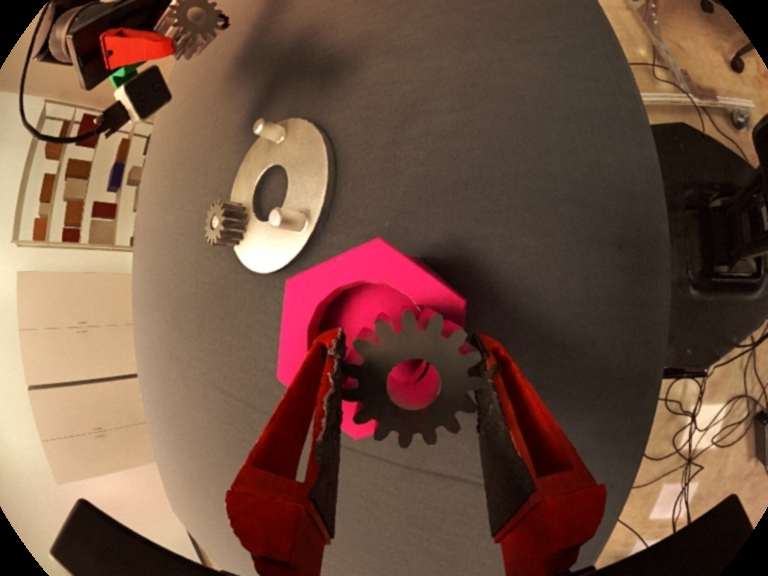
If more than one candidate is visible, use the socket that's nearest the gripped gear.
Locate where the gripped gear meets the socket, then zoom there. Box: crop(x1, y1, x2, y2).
crop(220, 140, 570, 490)
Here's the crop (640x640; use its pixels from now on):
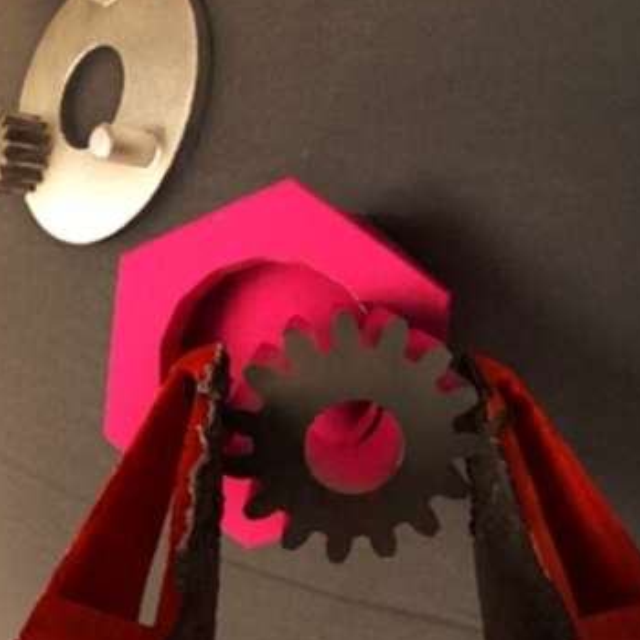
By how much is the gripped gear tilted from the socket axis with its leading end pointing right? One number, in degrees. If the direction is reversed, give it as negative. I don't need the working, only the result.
-3
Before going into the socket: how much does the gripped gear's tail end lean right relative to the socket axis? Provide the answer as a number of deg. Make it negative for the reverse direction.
3
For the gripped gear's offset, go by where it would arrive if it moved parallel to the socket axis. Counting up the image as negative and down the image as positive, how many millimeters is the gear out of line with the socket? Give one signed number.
+7.0 mm
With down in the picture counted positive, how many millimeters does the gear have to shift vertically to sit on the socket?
-7.0 mm
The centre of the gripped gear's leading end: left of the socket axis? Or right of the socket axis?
Right
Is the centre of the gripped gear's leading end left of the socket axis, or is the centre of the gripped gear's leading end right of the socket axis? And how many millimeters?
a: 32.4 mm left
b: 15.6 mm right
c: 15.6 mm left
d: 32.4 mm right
b
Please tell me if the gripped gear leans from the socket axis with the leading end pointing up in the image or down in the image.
Up
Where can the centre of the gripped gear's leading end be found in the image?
(345, 408)
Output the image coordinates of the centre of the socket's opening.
(268, 371)
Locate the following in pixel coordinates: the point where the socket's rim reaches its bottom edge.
(269, 481)
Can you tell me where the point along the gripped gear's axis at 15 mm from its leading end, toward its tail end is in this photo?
(350, 429)
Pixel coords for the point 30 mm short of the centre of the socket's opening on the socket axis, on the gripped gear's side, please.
(240, 398)
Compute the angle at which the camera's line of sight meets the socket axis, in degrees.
11
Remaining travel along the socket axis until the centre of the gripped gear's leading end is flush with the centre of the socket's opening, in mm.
Hard to tell from nearly end-on: roughly 0 to 11 mm. A side view would help.
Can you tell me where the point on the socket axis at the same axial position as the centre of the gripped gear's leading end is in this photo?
(266, 373)
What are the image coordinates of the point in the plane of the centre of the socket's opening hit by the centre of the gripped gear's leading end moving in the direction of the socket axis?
(345, 406)
